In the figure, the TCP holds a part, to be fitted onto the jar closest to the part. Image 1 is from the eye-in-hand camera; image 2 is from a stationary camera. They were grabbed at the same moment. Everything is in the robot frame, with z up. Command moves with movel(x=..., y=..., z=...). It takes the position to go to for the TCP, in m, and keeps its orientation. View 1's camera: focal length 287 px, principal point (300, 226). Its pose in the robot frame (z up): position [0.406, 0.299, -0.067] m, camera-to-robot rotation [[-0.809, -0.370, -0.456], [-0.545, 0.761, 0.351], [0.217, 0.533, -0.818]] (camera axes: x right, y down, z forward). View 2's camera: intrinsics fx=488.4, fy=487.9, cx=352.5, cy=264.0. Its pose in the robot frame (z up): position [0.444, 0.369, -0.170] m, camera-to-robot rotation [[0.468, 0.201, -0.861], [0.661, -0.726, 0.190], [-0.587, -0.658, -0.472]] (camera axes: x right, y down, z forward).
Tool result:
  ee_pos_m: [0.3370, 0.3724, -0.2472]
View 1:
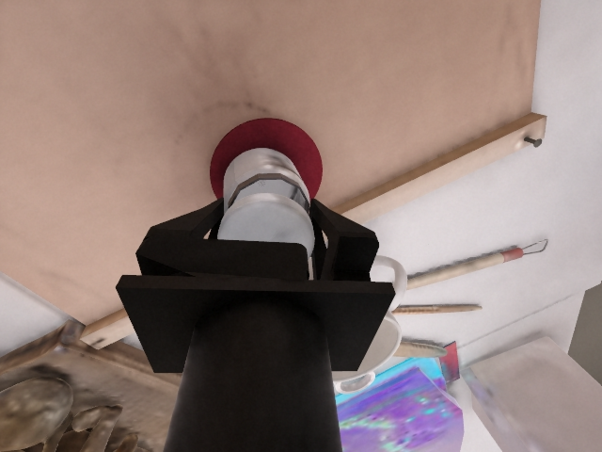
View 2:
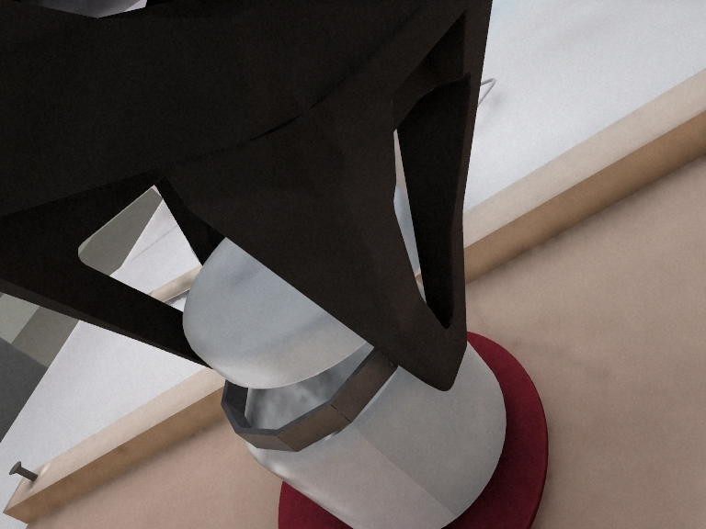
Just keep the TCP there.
movel(x=0.3370, y=0.3724, z=-0.2472)
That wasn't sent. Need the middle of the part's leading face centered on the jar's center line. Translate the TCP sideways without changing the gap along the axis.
movel(x=0.3399, y=0.3621, z=-0.2472)
